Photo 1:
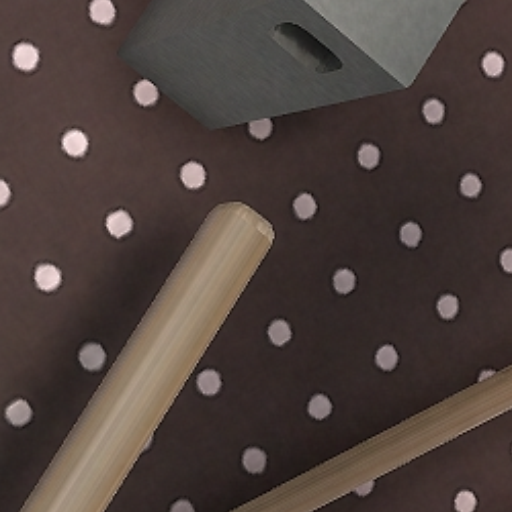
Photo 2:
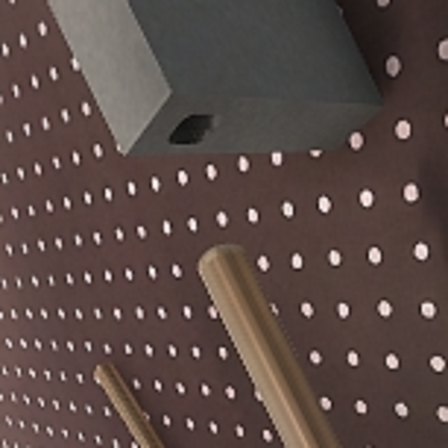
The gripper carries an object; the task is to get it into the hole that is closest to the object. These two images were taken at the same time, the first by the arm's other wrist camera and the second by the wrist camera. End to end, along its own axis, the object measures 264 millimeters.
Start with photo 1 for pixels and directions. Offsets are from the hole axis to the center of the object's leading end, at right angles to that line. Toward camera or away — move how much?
8 mm away from the camera.

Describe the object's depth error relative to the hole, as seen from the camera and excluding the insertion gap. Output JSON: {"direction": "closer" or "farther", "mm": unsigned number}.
{"direction": "closer", "mm": 8}

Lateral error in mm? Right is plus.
5 mm

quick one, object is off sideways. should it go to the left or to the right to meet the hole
to the left
